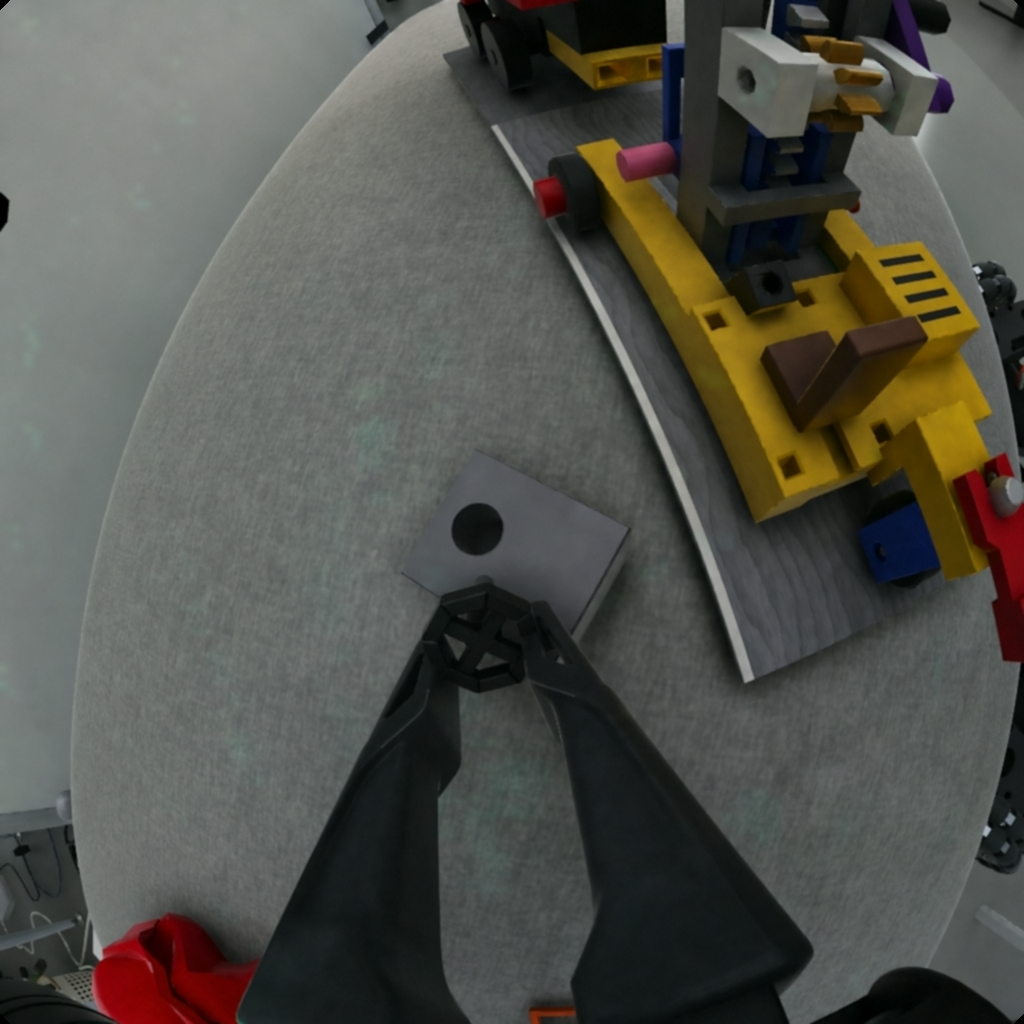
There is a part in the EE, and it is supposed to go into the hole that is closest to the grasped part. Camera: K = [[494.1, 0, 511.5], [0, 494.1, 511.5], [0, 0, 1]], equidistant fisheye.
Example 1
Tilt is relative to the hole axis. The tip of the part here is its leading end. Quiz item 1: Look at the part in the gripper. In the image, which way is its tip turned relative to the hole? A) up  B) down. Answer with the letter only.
A
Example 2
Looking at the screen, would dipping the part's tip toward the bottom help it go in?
Yes
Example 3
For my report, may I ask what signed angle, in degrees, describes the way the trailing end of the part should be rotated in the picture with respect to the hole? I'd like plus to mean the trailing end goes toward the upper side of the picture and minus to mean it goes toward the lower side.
+32°
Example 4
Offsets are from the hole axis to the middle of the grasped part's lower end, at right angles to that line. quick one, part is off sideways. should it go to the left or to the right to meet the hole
to the left
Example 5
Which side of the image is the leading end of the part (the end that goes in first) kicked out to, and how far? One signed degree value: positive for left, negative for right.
12°
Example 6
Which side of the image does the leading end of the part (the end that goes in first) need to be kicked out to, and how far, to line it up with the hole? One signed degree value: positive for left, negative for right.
-12°
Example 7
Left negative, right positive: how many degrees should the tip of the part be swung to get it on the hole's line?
12°
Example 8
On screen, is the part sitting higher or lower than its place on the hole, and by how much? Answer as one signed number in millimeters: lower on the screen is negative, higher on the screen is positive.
-12.5 mm
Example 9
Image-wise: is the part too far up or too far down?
Too far down
